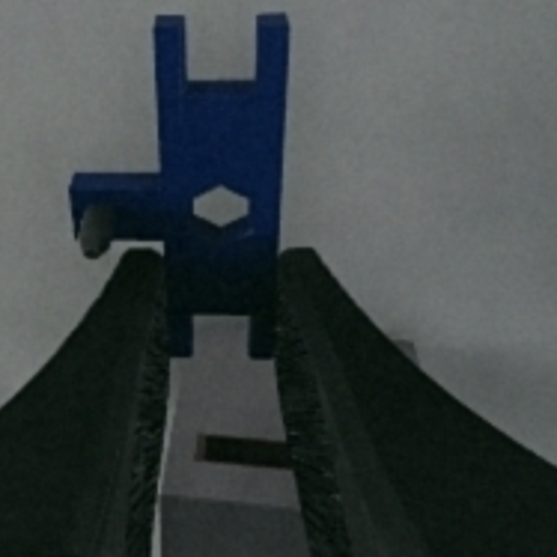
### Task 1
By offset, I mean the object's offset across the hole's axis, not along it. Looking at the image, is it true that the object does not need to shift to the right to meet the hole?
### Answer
No
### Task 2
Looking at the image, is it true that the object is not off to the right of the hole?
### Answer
Yes
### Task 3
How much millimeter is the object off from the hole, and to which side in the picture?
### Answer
6.6 mm to the left
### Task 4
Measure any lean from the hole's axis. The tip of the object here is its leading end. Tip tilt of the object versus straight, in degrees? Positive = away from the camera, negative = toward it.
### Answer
+11°
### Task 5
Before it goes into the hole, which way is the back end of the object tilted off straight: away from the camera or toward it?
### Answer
The back end is tilted 11° toward the camera.
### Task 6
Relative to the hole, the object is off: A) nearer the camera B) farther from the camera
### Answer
A
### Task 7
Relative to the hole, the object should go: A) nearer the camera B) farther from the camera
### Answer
B
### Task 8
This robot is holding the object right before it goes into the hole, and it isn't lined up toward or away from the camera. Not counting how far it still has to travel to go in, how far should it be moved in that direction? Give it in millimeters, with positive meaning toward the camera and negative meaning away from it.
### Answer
-3.7 mm
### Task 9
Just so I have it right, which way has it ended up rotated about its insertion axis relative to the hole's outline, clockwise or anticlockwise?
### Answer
Anticlockwise
